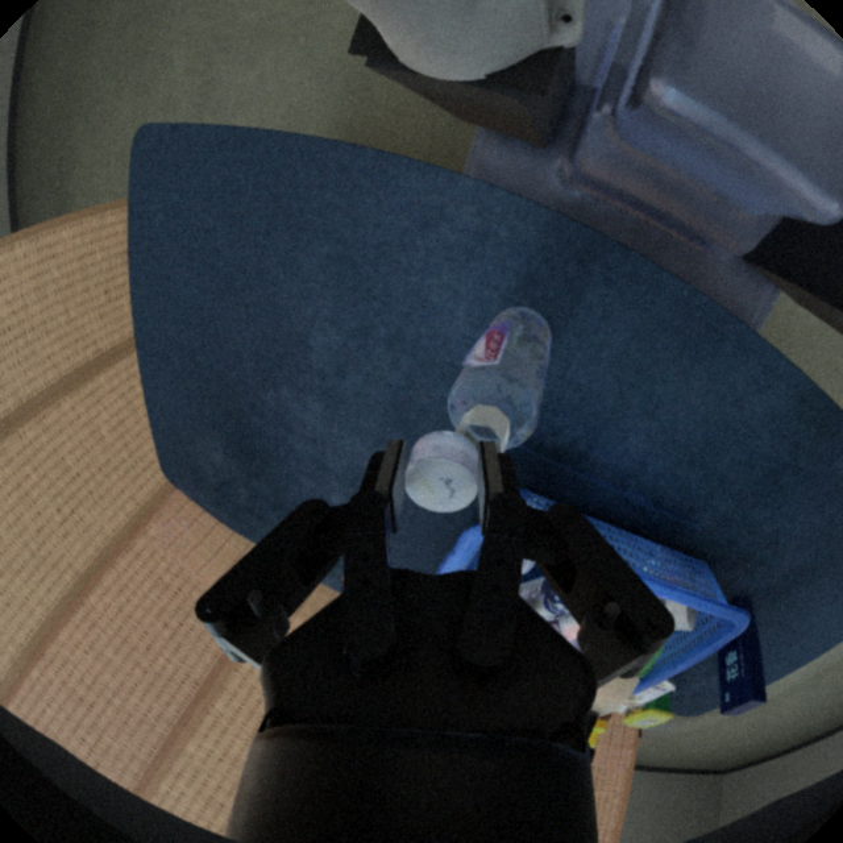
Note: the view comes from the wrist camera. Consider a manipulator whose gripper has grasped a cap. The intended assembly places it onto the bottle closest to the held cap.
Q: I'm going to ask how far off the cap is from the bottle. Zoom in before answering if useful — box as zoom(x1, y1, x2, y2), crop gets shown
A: zoom(380, 380, 520, 520)
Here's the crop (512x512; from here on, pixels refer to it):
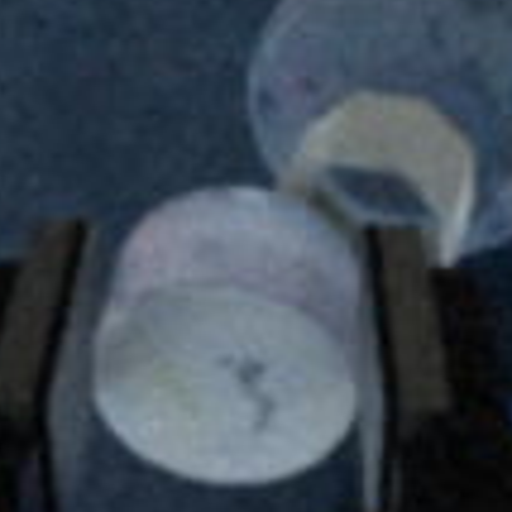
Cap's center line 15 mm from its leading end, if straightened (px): (204, 358)
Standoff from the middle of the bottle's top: 17.4 mm
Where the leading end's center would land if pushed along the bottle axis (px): (276, 213)
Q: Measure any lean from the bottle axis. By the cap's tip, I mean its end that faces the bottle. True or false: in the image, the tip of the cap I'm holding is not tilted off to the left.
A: False
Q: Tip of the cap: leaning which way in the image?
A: Left
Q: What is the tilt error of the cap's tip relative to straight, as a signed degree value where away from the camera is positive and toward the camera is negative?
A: +5°
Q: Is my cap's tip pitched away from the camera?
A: Yes.
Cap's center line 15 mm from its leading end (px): (227, 359)
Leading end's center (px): (240, 286)
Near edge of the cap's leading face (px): (279, 190)
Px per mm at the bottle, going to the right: 7.1
